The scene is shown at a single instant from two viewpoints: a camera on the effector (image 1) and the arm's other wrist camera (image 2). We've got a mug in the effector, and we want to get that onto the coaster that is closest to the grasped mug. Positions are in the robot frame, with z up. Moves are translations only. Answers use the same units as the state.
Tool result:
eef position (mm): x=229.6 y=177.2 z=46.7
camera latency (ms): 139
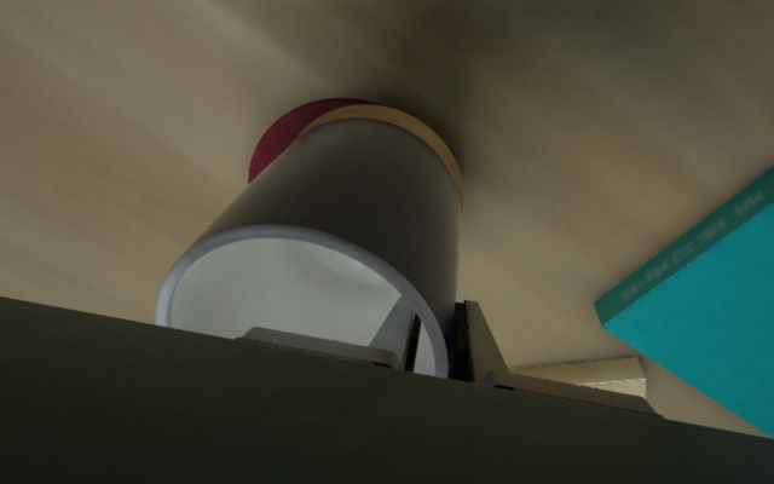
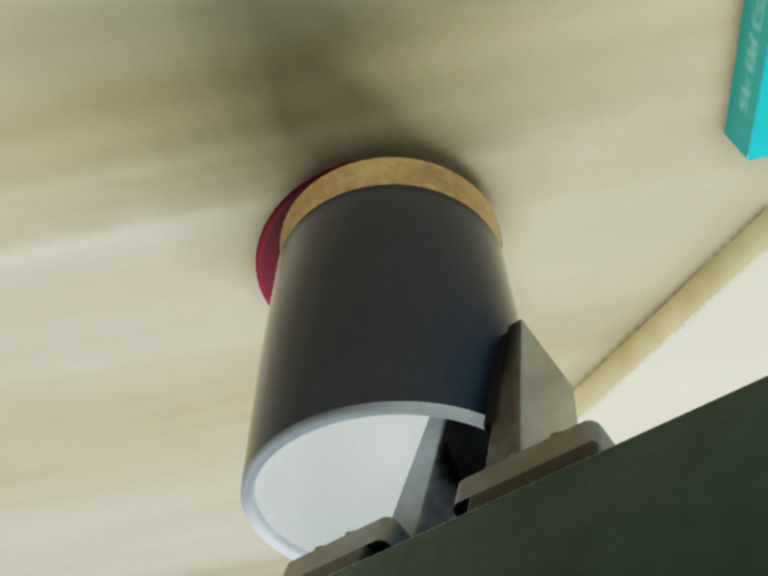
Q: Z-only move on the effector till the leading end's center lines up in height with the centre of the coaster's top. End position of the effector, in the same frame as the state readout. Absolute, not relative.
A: x=229.6 y=177.2 z=40.9

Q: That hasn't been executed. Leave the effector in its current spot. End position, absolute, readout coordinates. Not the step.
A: x=229.6 y=177.2 z=46.7
